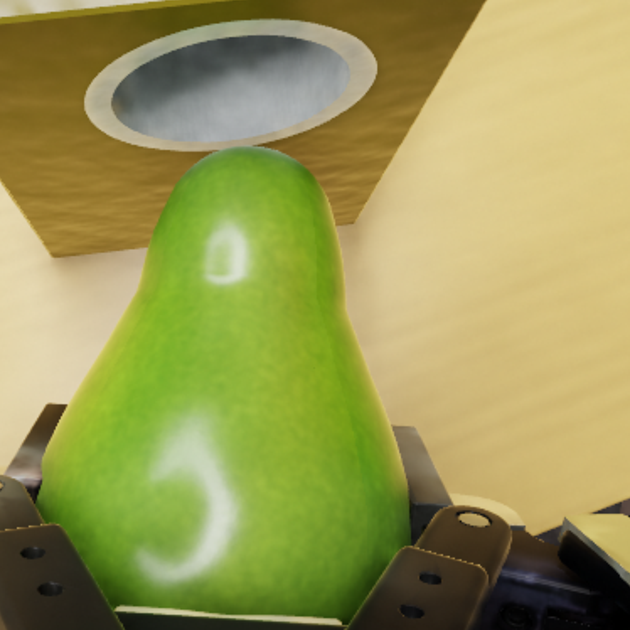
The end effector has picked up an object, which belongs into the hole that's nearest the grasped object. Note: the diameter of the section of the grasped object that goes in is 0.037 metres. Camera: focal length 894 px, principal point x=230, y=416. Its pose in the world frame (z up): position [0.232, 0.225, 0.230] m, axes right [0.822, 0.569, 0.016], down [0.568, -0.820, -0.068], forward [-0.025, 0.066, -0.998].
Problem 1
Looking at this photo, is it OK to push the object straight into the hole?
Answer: Not yet. Swing the object's tail end 12° to the right and 2° nearer to the camera, pivoting on its leading end. Move the object 0.28 cm to the left and 1.62 cm nearer to the camera. Then slide it straight in.
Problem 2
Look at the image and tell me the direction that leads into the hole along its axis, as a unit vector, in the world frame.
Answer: [-0.67, 0.75, 0.00]
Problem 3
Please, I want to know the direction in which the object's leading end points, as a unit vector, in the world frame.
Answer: [-0.49, 0.87, 0.06]
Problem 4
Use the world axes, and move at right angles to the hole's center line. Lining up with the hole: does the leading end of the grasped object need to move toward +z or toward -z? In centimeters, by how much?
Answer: +z, 1.59 cm
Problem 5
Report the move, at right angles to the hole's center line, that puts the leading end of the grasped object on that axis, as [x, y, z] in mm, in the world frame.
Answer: [-3.1, -2.7, 15.9]
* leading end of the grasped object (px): x=254, y=153
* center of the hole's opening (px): x=230, y=95
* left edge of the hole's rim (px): x=112, y=113
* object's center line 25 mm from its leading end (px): x=242, y=291
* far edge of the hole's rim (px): x=237, y=139
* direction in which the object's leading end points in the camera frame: [0.09, -1.00, 0.01]
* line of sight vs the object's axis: 73°
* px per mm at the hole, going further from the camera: 2.6
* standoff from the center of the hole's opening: 0.42 cm
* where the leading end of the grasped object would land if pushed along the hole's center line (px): x=251, y=130
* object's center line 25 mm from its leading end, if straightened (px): x=272, y=289
